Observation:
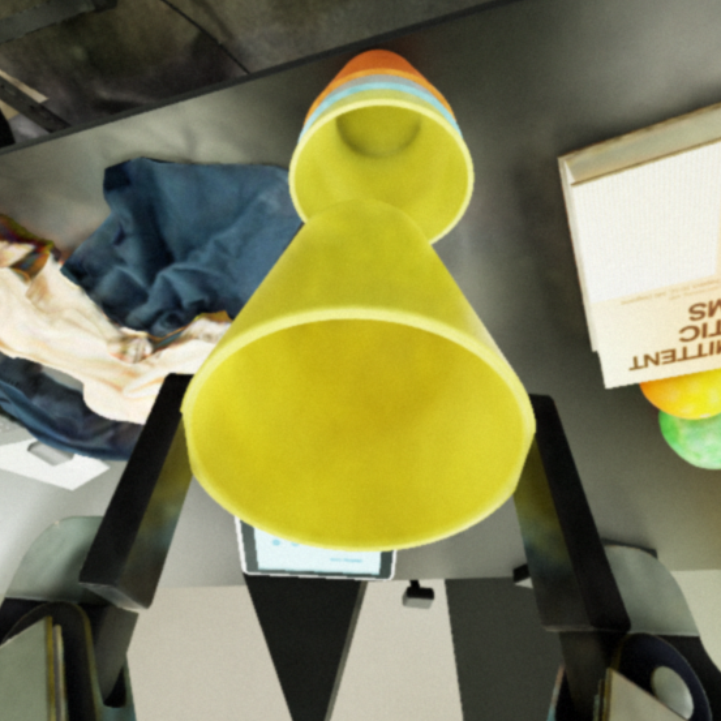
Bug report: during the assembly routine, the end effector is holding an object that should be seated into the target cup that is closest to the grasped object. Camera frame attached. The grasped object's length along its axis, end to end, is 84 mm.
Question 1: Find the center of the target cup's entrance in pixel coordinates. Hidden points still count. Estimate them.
(380, 189)
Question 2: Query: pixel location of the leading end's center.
(360, 259)
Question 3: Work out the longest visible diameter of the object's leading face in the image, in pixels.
134 px
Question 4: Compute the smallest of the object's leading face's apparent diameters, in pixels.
116 px
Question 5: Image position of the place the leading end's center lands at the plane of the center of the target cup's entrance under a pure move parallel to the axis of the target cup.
(362, 226)
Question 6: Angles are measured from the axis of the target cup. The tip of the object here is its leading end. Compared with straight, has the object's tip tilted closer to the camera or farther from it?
Farther from the camera.
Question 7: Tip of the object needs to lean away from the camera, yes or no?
No
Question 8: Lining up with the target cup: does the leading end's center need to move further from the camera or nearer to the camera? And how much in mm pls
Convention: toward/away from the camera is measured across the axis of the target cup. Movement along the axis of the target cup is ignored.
nearer, 20.1 mm
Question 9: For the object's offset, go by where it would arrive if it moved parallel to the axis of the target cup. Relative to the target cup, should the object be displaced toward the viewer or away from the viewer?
Toward the viewer
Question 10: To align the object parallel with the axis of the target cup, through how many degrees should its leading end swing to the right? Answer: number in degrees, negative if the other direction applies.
1
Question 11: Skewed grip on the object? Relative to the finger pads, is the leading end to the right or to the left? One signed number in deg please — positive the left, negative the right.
0
